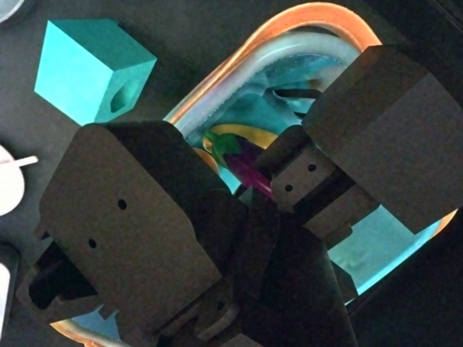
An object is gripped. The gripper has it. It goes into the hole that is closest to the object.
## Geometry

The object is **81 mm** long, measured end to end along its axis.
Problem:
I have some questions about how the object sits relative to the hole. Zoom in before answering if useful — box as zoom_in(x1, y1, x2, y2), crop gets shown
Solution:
zoom_in(80, 0, 330, 250)
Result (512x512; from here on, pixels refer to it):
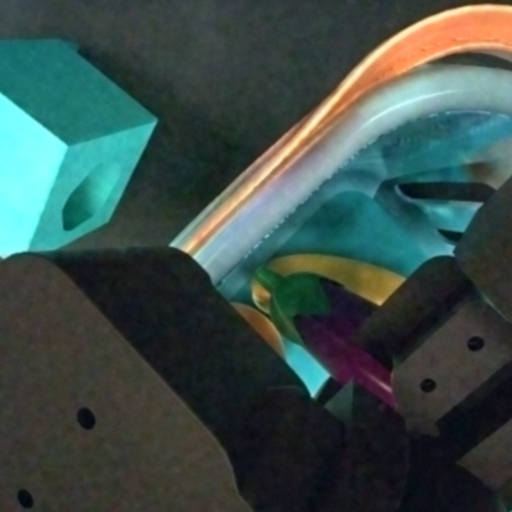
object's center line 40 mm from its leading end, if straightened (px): [343, 339]
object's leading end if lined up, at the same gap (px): [231, 304]
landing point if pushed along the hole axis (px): [118, 161]
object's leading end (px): [257, 271]
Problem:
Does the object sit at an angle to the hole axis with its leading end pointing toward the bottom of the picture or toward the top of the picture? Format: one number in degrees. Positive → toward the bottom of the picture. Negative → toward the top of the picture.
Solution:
2.9
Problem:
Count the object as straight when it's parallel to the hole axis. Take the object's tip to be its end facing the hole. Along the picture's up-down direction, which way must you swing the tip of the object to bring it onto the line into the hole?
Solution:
Upward
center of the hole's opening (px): [91, 195]
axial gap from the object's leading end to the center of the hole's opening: 59.8 mm
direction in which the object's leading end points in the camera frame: [-0.81, -0.57, -0.12]
